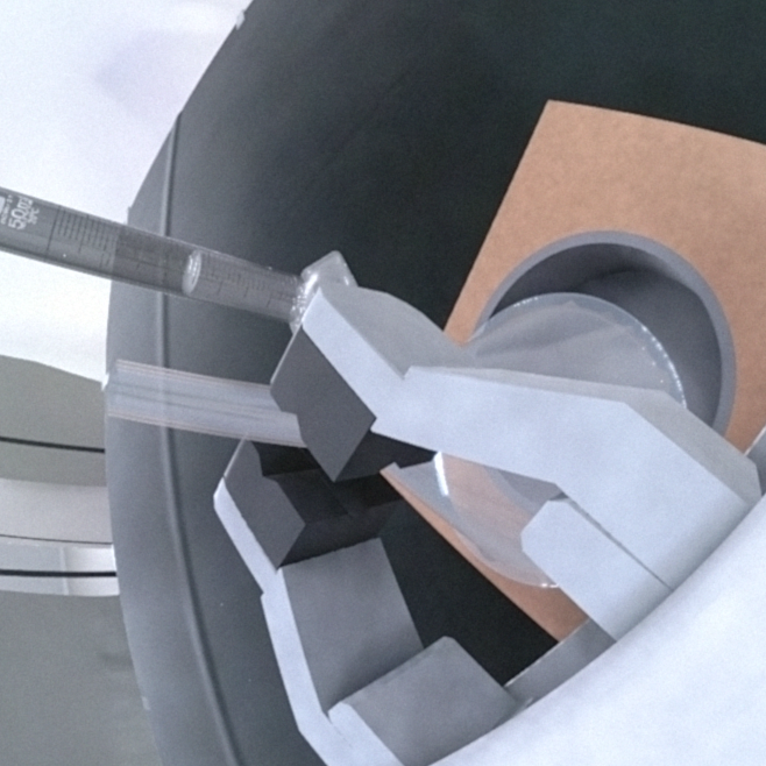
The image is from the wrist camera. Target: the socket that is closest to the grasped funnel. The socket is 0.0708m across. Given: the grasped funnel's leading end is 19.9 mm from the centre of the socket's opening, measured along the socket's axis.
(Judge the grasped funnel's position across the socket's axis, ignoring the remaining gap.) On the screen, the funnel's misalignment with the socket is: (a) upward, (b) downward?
(b) downward
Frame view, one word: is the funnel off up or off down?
down
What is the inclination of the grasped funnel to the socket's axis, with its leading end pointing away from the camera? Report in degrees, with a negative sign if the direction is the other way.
-2
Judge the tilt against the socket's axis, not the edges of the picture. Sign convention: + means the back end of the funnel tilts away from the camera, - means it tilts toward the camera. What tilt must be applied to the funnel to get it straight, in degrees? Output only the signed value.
-2
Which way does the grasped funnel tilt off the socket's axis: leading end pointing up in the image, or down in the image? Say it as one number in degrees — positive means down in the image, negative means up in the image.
+2
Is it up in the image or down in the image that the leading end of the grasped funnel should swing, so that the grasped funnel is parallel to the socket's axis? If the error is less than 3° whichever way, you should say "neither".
neither
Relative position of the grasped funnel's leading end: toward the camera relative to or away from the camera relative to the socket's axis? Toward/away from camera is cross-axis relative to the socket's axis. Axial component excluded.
Toward
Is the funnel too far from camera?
No
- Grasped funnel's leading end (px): (542, 439)
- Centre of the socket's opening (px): (583, 377)
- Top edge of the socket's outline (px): (590, 243)
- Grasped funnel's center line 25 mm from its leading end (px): (469, 435)
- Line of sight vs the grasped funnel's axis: 31°
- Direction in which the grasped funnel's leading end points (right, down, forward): [0.68, 0.24, 0.69]
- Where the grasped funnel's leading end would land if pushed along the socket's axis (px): (581, 438)
